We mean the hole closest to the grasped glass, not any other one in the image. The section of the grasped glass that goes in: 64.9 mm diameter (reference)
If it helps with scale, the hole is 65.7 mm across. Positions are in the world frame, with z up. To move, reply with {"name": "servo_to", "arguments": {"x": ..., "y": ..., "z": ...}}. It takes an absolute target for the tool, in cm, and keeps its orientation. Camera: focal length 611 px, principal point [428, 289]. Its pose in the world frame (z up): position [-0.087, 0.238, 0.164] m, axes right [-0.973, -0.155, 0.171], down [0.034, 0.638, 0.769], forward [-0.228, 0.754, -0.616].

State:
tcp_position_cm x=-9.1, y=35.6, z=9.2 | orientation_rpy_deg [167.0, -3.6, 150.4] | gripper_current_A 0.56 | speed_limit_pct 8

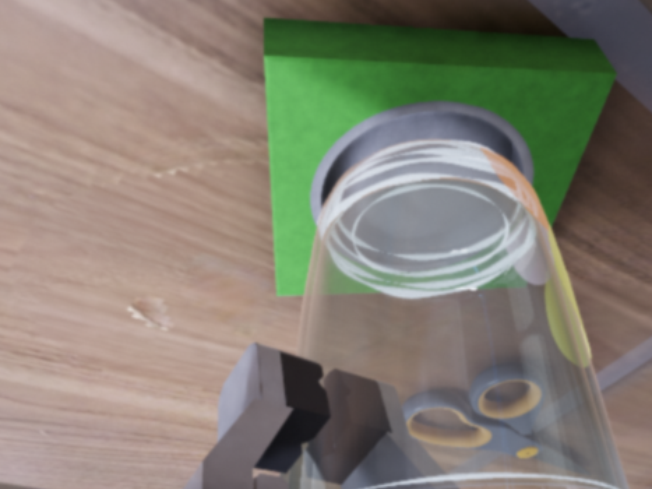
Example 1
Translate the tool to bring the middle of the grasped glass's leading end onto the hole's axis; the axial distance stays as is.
{"name": "servo_to", "arguments": {"x": -9.3, "y": 36.6, "z": 9.2}}
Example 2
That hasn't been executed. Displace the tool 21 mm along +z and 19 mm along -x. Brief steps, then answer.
Now at x=-9.1, y=35.6, z=9.2
Move by x=-1.9, y=0.0, z=2.1
x: -9.1 - 1.9 = -11.0
y: 35.6 + 0.0 = 35.6
z: 9.2 + 2.1 = 11.3
So: {"name": "servo_to", "arguments": {"x": -11.0, "y": 35.6, "z": 11.3}}
